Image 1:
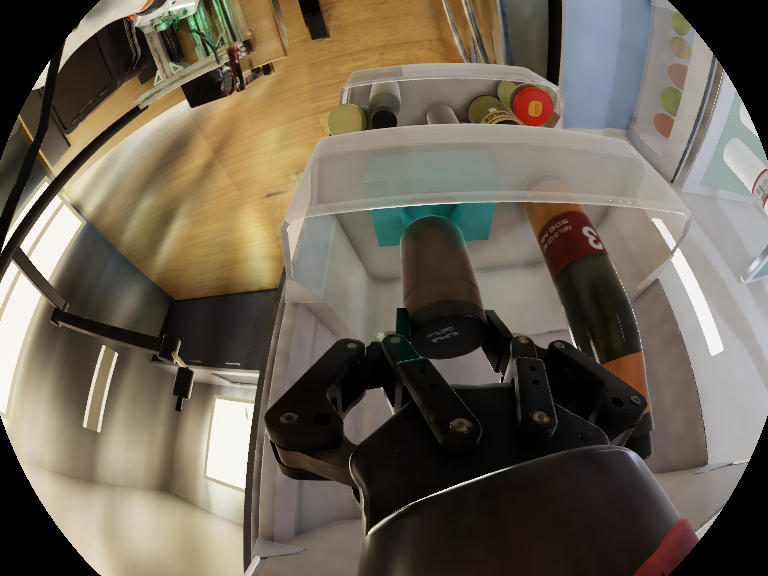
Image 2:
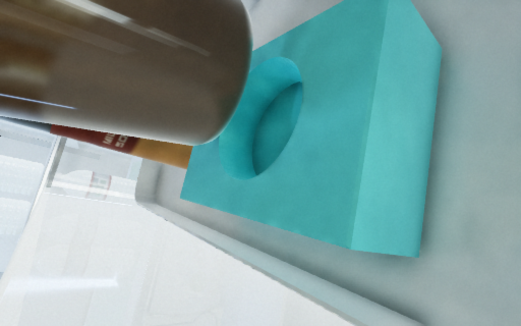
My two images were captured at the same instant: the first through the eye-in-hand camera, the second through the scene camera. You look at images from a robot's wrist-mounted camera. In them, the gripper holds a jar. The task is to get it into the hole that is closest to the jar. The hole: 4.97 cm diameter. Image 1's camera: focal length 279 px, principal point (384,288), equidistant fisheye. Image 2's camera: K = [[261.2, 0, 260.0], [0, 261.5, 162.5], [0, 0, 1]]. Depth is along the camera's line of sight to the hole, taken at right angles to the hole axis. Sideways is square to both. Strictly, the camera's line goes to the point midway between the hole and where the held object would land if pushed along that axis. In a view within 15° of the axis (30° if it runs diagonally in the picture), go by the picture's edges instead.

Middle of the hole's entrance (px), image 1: (432,215)
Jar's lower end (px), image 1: (430,239)
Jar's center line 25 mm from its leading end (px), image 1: (434,260)
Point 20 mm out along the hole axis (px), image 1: (434,232)
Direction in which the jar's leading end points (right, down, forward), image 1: [0.01, -0.74, 0.68]
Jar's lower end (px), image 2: (217,76)
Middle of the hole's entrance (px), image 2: (253,117)
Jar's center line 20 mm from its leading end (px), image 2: (156,55)
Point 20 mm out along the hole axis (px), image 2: (208,96)
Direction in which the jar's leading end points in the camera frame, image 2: [0.80, 0.11, 0.59]
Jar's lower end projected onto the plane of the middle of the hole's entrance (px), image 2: (261,100)
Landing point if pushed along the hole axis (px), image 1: (428,221)

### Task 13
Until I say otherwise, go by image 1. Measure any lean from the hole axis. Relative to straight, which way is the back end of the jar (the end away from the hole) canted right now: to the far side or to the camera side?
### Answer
Camera side

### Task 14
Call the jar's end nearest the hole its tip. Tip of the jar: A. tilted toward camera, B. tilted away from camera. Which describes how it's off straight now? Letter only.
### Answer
B

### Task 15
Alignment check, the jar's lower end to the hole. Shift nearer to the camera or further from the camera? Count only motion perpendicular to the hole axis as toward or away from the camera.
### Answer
Nearer

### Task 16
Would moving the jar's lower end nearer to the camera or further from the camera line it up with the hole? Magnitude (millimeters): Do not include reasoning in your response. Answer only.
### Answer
6.5 mm nearer

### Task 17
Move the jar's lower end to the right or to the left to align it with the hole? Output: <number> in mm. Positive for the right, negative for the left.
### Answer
3.4

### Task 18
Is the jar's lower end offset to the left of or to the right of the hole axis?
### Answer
Left

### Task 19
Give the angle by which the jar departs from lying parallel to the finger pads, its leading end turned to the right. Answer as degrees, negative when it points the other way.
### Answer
-2

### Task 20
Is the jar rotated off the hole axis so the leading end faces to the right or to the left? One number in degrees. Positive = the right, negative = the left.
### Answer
-2

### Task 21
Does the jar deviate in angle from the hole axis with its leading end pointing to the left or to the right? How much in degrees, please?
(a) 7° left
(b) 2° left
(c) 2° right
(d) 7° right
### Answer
b

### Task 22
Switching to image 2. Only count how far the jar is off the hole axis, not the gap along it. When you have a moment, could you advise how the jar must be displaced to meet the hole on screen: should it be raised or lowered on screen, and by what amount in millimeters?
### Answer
Lowered, 7.4 mm

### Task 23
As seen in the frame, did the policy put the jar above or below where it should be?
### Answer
Above

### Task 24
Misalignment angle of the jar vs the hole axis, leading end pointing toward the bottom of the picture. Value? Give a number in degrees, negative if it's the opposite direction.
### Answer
-9

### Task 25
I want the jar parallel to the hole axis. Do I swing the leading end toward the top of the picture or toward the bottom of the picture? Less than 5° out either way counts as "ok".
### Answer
Down
